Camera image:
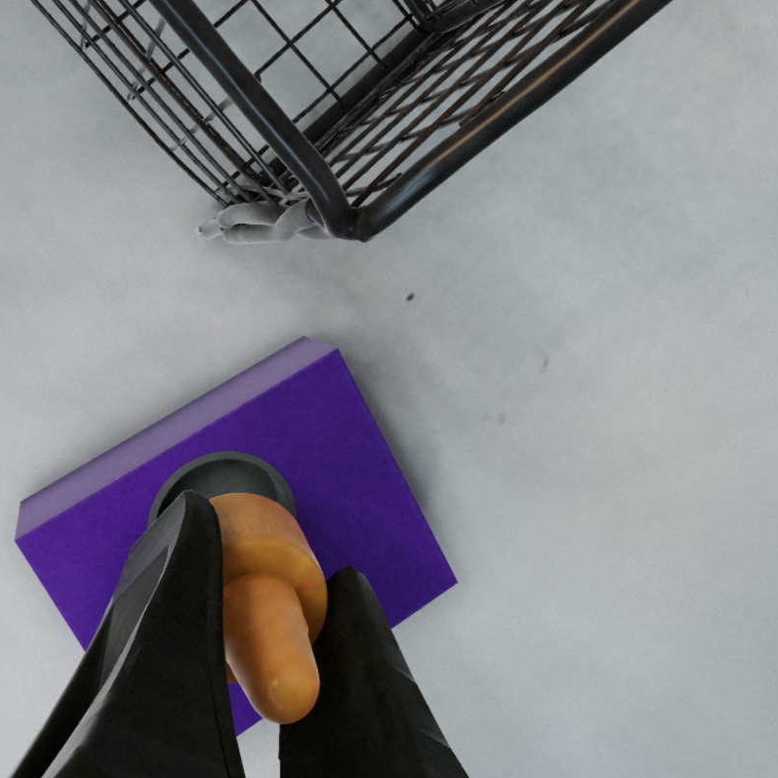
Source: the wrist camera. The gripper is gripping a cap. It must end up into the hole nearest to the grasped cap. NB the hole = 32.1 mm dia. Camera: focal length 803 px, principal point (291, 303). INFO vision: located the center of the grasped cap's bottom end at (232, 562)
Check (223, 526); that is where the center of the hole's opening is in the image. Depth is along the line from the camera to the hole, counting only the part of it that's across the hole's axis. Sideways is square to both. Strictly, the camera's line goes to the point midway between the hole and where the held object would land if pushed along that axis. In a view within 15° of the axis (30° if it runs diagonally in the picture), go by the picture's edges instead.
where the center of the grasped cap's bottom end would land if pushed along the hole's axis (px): (214, 529)
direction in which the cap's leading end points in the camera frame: [-0.27, -0.17, 0.95]
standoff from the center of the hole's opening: 20.9 mm
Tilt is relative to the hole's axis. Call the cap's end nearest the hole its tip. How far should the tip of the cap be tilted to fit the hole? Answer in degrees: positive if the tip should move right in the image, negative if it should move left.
-3°
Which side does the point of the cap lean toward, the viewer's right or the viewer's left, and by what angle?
The viewer's right, 3°
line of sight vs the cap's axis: 30°
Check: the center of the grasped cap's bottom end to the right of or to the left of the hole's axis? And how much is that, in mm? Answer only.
2.2 mm left
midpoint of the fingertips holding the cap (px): (256, 562)
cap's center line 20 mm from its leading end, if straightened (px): (254, 603)
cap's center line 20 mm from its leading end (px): (254, 614)
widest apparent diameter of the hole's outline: 140 px
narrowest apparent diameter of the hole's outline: 127 px
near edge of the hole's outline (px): (191, 469)
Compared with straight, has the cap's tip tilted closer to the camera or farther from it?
Closer to the camera.
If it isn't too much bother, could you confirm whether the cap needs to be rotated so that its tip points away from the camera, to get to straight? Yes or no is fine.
Yes
